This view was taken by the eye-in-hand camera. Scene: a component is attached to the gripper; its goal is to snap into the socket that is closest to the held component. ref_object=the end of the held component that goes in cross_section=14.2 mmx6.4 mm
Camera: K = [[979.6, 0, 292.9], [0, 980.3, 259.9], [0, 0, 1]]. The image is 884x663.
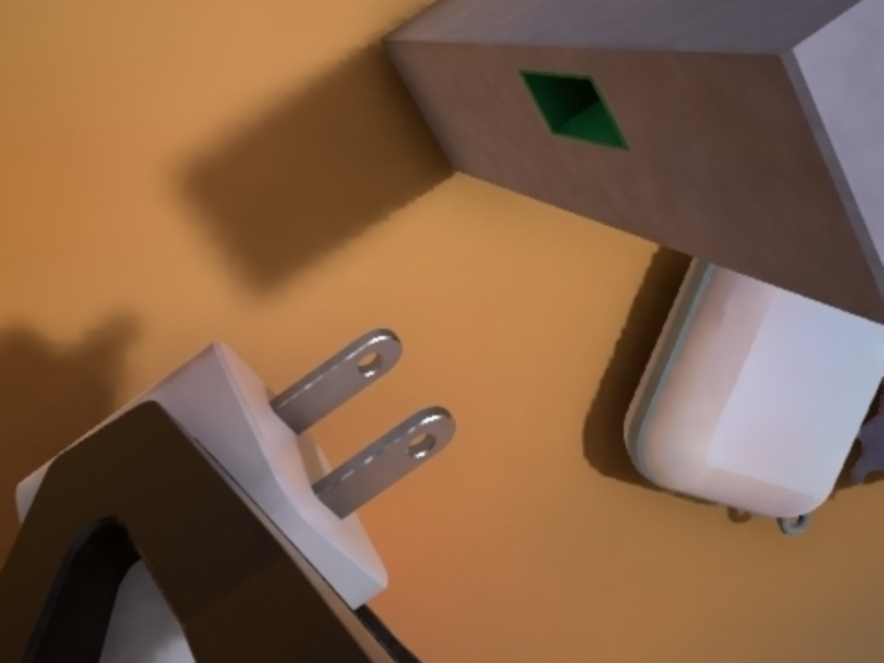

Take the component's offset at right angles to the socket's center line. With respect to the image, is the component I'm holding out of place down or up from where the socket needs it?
down
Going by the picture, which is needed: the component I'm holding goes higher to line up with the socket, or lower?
higher
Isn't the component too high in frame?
No
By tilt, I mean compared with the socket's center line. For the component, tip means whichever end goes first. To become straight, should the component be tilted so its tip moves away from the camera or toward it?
It should be tilted so its tip moves away from the camera.
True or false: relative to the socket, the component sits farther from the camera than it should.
False
